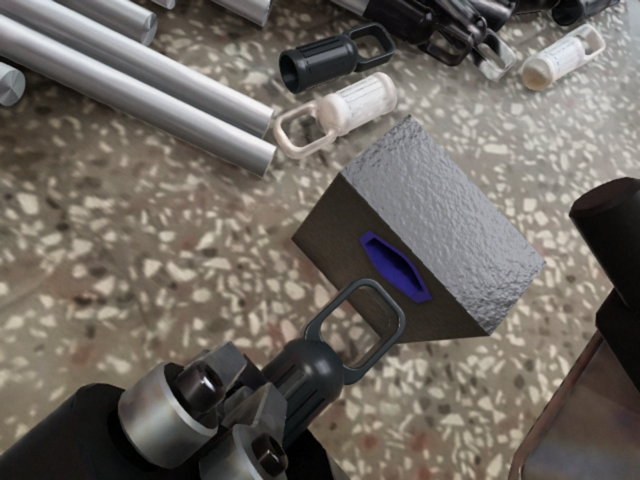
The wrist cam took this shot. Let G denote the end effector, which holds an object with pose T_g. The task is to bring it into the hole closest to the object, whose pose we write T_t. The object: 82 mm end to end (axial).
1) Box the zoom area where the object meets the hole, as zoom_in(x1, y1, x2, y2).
zoom_in(260, 160, 560, 460)
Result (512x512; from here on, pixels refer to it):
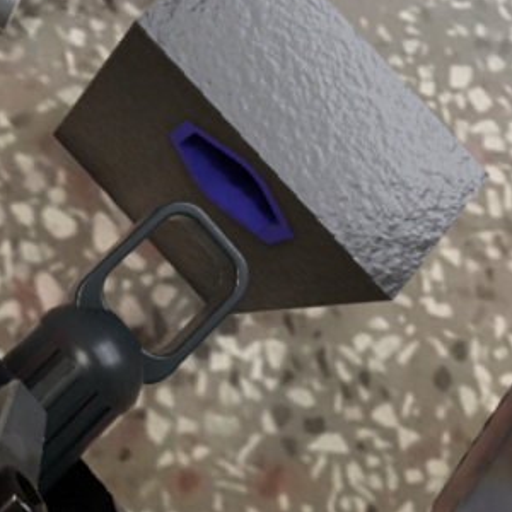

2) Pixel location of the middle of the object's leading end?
(215,233)

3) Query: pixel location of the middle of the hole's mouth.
(228,183)

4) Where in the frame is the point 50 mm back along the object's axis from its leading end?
(57,389)

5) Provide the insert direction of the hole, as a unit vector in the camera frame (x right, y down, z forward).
[0.69, -0.62, 0.37]

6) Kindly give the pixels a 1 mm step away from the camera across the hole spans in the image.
1.7

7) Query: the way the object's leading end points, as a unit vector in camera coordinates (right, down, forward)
[0.72, -0.62, 0.30]

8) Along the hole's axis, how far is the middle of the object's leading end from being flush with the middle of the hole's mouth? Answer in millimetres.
17.0 mm

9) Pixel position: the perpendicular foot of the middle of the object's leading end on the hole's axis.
(185,227)

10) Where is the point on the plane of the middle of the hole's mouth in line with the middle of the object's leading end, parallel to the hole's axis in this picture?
(260,186)

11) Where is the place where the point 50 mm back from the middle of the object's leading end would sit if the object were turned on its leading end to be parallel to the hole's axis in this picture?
(63,394)

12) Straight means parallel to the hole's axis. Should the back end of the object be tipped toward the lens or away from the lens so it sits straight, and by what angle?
Toward the lens, 4°

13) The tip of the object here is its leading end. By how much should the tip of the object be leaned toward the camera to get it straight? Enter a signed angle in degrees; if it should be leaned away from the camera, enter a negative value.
-4°

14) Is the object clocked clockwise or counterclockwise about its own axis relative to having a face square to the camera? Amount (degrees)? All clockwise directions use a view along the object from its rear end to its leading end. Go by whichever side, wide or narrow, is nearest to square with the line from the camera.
Clockwise, 11 degrees

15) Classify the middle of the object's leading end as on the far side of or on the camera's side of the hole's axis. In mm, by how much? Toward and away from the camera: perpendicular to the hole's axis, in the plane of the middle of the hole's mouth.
Camera's side, 10.6 mm

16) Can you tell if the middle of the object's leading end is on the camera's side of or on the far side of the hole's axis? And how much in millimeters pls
Camera's side, 10.6 mm

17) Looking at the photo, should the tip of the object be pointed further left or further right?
It should be pointed further left.

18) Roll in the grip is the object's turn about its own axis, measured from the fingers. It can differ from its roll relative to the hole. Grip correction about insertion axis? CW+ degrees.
+5°

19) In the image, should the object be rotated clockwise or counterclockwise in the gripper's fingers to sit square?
clockwise
